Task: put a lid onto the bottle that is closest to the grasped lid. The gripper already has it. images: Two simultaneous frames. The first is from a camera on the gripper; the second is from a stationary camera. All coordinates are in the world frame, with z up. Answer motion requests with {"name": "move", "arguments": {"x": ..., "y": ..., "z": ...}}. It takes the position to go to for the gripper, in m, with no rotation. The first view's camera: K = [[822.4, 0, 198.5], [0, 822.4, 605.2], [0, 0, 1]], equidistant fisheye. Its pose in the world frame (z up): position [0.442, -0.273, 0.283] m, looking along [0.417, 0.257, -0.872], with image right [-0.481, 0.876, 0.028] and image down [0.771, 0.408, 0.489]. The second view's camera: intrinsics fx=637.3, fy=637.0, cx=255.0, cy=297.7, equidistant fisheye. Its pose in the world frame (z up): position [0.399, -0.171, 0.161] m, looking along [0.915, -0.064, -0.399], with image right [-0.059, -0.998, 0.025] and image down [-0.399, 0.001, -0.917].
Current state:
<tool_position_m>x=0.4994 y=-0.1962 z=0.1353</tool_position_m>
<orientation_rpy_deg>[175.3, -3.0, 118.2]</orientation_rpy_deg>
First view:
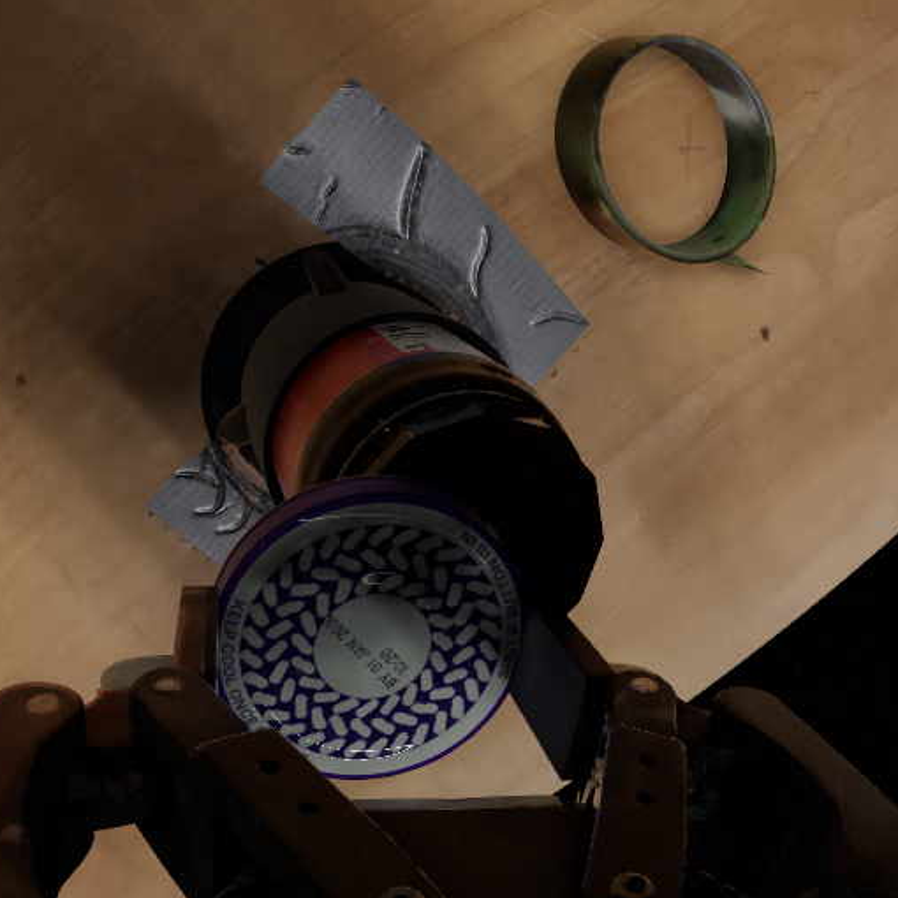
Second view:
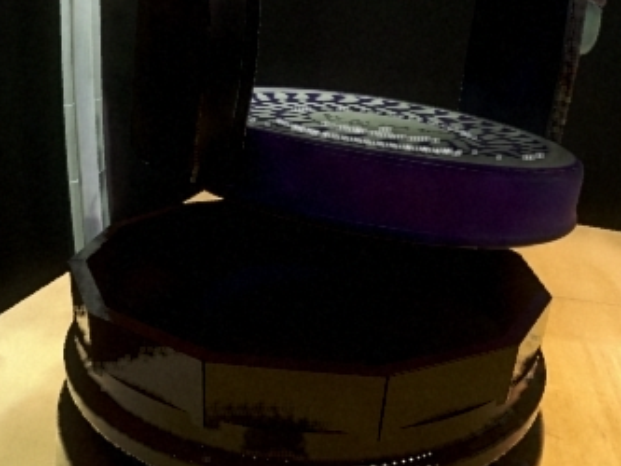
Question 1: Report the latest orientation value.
[175.3, -3.0, 118.2]
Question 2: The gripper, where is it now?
x=0.4994 y=-0.1962 z=0.1353
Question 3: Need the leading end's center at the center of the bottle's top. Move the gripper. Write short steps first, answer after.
Now at x=0.4994 y=-0.1962 z=0.1353
Move by x=-0.0253 y=0.0139 z=-0.0051
x: 0.4994 - 0.0253 = 0.4741
y: -0.1962 + 0.0139 = -0.1823
z: 0.1353 - 0.0051 = 0.1302
So: {"name": "move", "arguments": {"x": 0.4741, "y": -0.1823, "z": 0.1302}}
